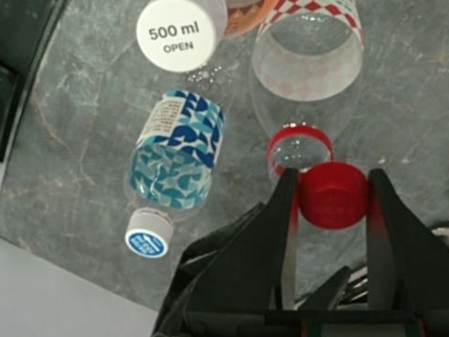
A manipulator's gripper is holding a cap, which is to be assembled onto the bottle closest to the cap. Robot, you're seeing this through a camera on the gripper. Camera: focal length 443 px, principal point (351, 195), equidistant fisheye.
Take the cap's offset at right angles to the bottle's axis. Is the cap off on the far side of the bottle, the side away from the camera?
Yes
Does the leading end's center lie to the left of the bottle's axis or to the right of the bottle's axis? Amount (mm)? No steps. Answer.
Right, 14.3 mm
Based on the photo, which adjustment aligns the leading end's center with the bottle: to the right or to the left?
Left
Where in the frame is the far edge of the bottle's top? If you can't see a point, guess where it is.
(299, 198)
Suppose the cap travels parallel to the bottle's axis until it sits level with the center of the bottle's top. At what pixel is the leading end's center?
(333, 185)
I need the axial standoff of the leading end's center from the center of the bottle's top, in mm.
1.1 mm
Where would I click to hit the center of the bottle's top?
(298, 178)
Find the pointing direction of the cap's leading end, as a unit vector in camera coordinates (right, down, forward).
[-0.03, -0.72, 0.69]
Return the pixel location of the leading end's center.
(333, 187)
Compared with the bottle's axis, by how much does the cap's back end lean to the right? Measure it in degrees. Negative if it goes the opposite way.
-1
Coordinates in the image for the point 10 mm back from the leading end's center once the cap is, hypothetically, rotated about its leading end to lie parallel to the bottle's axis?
(333, 205)
